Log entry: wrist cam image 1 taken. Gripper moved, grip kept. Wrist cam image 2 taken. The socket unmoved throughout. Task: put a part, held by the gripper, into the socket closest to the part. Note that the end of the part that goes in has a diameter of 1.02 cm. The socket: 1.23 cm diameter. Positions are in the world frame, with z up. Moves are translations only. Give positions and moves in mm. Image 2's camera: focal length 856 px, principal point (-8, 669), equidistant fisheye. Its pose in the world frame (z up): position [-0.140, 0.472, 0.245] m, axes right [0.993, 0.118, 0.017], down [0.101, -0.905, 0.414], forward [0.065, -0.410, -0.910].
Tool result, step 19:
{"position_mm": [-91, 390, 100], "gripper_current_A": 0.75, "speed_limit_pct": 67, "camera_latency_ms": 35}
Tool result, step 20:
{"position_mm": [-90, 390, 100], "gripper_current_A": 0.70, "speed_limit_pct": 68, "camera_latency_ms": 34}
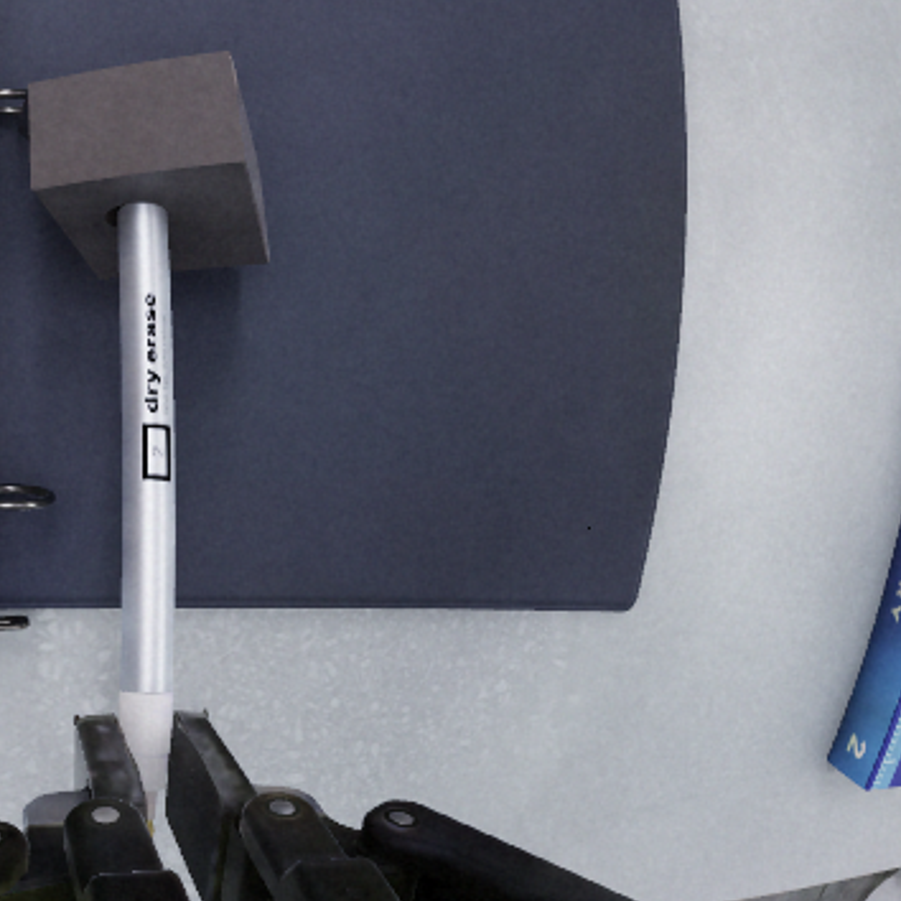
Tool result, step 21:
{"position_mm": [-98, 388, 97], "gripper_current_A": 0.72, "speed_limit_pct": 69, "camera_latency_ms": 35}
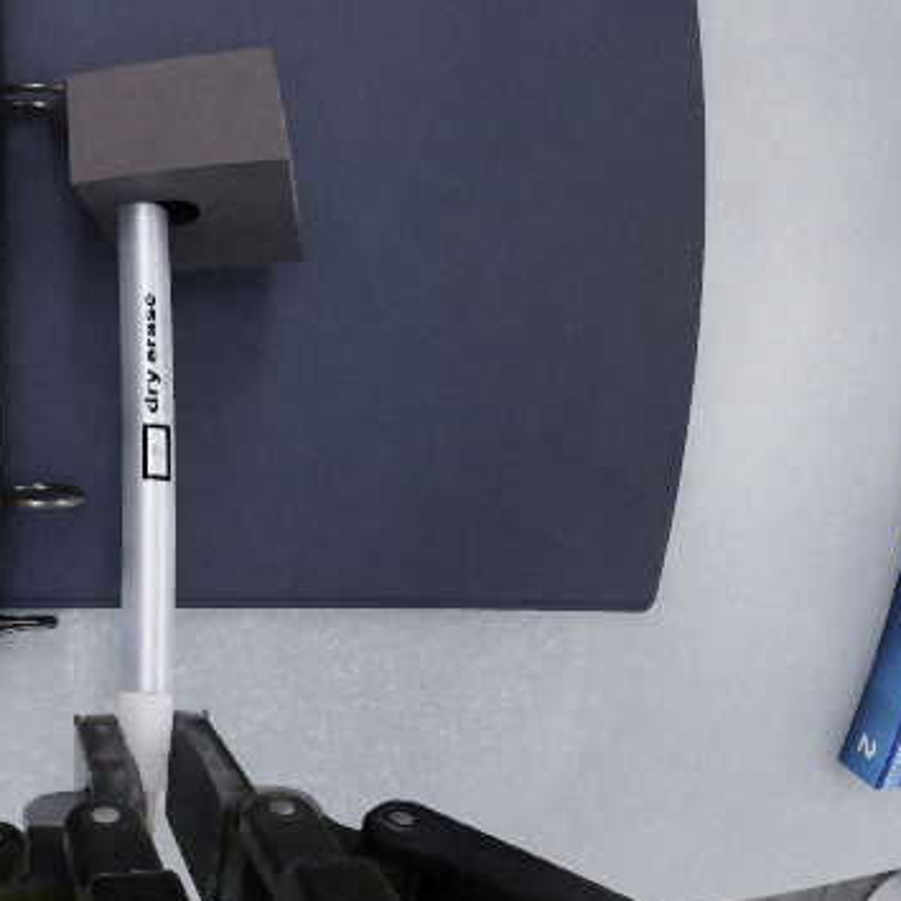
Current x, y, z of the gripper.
[-98, 388, 97]
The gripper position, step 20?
[-90, 390, 100]
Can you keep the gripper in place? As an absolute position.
[-98, 388, 97]
